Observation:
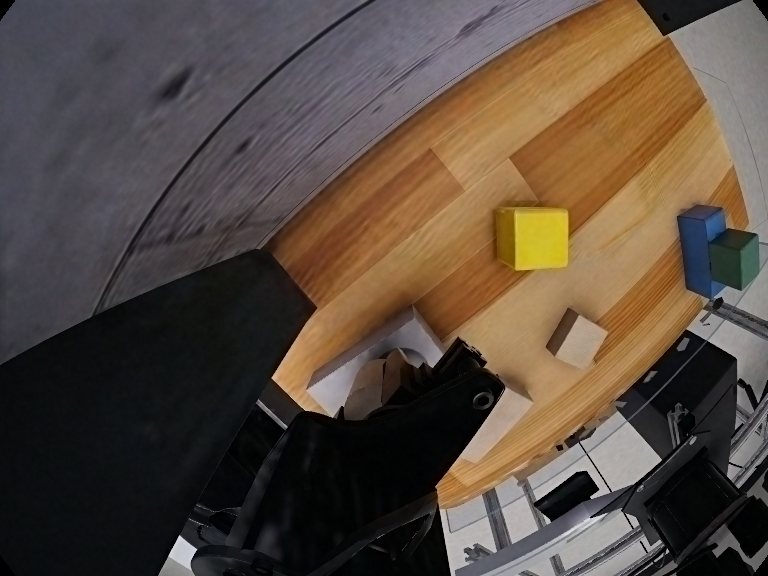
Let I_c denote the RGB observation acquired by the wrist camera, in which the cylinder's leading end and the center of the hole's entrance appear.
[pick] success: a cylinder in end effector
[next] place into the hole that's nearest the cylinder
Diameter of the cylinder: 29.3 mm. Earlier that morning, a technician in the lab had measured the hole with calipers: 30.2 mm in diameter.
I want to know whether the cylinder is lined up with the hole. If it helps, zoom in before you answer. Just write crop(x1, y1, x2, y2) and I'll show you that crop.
crop(290, 290, 460, 460)
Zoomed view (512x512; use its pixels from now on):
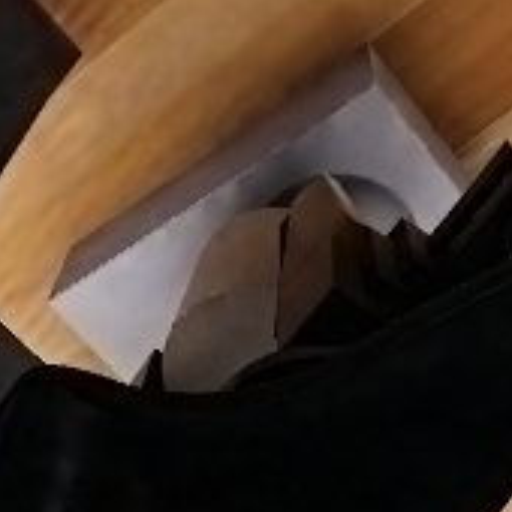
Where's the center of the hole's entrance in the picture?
(336, 249)
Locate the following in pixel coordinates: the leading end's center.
(280, 286)
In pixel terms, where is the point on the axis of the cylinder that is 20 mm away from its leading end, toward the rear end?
(270, 342)
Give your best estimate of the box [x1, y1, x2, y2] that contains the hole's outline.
[251, 174, 420, 318]
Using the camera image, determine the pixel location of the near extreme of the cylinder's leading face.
(279, 206)
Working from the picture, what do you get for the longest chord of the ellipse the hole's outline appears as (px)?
169 px
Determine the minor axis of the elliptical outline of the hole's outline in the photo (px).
144 px
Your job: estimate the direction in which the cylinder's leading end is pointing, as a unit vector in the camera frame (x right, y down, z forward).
[0.07, -0.14, 0.99]
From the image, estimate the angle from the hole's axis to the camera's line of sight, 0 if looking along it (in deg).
30 deg
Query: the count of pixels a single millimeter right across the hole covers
5.6
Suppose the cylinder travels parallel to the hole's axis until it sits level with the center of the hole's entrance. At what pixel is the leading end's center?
(281, 256)
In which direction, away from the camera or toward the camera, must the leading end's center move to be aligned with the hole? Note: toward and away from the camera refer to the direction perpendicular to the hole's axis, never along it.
Toward
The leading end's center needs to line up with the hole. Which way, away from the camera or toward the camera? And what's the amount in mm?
Toward, 1 mm
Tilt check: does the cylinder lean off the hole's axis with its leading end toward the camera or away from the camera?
Away
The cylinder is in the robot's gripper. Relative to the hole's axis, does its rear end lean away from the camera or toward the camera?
Toward
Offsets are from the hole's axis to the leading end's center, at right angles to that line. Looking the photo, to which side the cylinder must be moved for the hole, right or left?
Right
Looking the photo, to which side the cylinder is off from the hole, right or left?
Left
